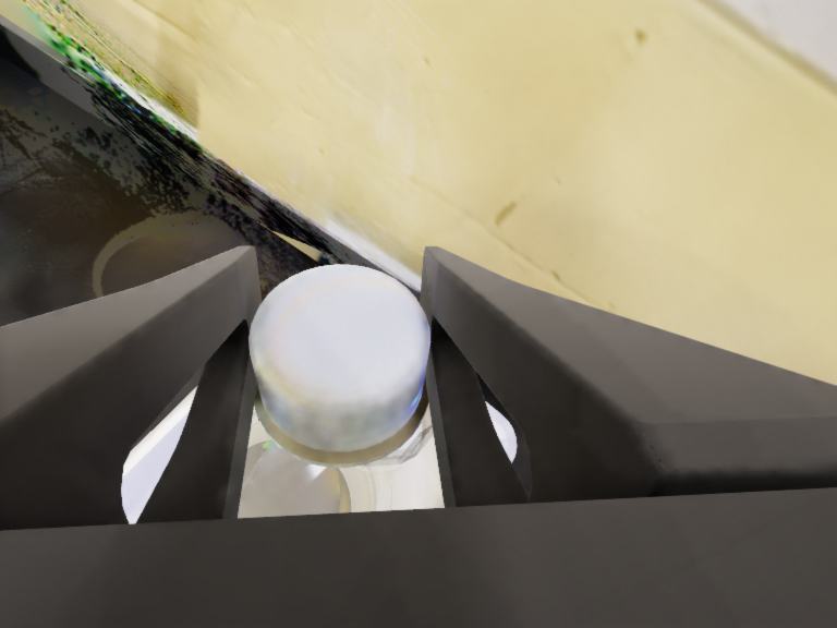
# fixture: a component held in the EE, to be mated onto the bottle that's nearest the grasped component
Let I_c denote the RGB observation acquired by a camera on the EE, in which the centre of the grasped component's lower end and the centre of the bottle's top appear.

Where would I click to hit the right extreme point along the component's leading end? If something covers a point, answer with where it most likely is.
(429, 383)

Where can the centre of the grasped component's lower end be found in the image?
(343, 385)

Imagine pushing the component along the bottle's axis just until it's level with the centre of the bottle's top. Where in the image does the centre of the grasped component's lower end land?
(319, 420)

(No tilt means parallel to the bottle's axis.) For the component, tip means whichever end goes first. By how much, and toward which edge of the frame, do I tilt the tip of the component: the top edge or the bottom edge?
15° toward the top edge

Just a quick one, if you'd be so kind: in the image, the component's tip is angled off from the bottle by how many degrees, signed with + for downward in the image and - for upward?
+15°

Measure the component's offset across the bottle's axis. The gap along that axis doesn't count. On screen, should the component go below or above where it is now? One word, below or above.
above

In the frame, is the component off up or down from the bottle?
down

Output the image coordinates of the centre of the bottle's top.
(393, 406)

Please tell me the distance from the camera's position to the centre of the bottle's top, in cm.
14.2 cm

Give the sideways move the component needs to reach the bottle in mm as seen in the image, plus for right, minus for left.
+17.7 mm

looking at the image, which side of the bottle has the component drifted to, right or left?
left

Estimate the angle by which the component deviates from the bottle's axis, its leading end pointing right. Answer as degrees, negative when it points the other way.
12

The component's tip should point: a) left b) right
a

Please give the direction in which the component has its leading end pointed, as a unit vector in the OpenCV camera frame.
[-0.08, 0.63, 0.77]

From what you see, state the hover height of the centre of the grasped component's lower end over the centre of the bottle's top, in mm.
29.3
